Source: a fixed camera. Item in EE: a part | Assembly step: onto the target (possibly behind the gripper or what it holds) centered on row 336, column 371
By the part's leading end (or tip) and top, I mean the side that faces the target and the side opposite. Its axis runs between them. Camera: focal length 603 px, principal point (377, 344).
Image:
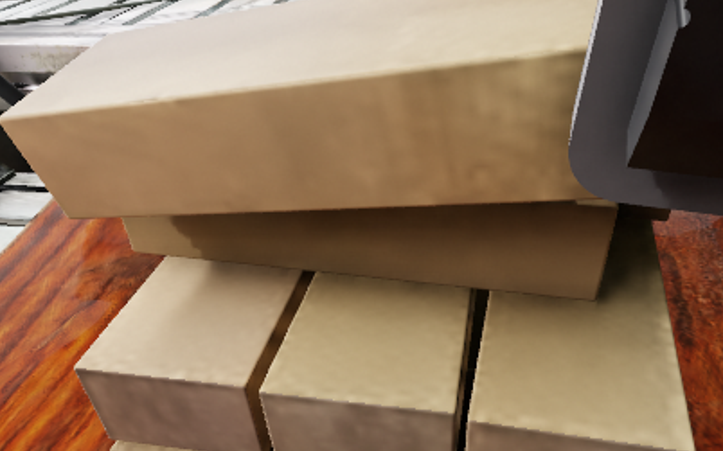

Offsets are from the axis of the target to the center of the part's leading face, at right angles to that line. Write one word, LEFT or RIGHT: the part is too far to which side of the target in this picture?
LEFT
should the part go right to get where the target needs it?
yes
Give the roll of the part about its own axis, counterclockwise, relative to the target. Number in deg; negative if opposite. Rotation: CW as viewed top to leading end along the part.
0
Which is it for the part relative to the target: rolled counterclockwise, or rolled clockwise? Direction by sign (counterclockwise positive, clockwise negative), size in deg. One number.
0
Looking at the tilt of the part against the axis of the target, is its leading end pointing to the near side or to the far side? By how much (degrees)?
5° to the far side
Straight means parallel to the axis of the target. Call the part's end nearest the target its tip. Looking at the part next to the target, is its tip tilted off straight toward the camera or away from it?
Its tip is tilted off away from the camera.
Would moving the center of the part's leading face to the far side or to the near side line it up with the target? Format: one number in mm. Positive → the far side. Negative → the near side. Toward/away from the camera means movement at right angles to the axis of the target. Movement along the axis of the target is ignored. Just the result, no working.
-11.4
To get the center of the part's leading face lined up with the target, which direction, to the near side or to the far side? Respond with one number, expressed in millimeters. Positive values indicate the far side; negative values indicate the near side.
-11.4
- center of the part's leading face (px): (345, 153)
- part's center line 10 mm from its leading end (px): (322, 76)
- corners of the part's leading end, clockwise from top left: (157, 128), (664, 76), (672, 198), (68, 221)
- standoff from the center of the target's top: 21.1 mm
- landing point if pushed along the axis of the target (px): (357, 289)
